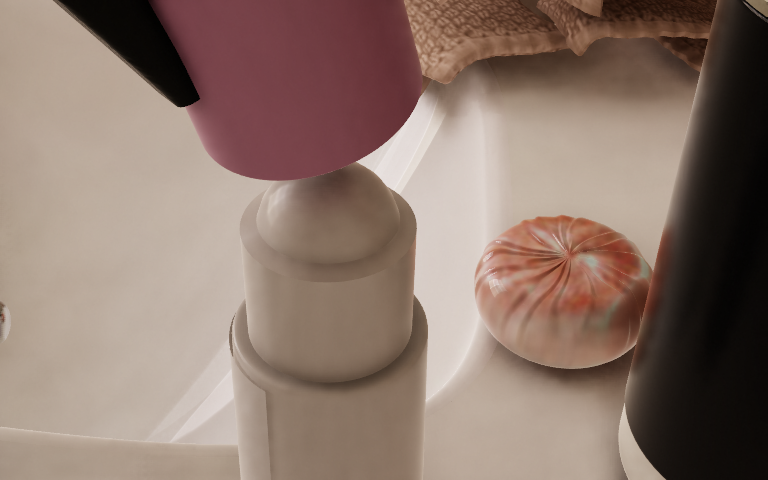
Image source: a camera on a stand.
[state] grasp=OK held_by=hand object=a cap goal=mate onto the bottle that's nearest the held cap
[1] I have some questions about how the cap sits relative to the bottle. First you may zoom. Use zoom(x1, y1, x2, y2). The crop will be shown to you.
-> zoom(110, 0, 440, 330)
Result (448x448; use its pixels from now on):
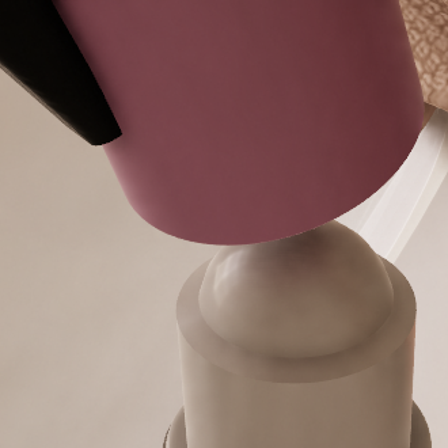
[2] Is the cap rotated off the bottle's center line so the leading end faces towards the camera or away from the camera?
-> away
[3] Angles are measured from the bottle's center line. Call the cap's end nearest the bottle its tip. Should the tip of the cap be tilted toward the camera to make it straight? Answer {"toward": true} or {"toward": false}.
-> {"toward": true}
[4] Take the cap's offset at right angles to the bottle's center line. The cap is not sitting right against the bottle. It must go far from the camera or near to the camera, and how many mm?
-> Near to the camera, by 2.0 mm.
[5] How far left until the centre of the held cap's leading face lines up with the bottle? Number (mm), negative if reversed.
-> -2.7
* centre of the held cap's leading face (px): [270, 134]
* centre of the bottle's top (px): [295, 230]
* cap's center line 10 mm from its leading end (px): [246, 66]
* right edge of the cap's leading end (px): [424, 101]
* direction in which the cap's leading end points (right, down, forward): [0.22, 0.65, 0.72]
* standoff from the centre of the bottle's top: 12.5 mm
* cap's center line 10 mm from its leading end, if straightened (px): [268, 57]
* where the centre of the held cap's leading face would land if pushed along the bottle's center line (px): [273, 222]
